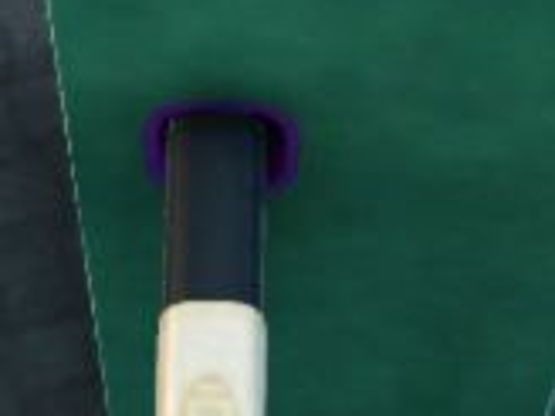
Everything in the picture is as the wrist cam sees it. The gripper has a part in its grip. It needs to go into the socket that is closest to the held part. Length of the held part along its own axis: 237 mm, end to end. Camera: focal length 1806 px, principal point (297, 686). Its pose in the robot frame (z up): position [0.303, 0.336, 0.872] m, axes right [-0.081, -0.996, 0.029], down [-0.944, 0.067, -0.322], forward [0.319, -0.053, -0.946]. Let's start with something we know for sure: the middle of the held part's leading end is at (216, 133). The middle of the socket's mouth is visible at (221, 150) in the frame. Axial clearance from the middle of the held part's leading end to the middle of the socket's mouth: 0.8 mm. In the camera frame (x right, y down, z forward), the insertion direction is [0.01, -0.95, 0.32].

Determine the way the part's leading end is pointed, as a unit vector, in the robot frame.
[0.99, -0.08, -0.06]
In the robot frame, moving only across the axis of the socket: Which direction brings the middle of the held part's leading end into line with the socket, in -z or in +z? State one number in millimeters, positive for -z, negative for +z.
3
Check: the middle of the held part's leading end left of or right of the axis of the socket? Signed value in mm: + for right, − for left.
0
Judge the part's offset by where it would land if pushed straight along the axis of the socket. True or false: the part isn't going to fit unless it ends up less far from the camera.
False
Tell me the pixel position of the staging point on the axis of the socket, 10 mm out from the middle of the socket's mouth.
(218, 264)
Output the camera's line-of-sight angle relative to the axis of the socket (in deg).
54.7°
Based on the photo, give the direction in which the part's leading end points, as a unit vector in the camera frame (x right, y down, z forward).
[0.00, -0.93, 0.37]
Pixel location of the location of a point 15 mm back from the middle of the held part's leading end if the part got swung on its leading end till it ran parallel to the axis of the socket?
(211, 309)
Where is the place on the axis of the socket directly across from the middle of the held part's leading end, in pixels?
(221, 160)
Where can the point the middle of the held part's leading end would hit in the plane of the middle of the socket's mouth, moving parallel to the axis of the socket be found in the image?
(217, 124)
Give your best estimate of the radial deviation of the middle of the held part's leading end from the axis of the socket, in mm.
3 mm
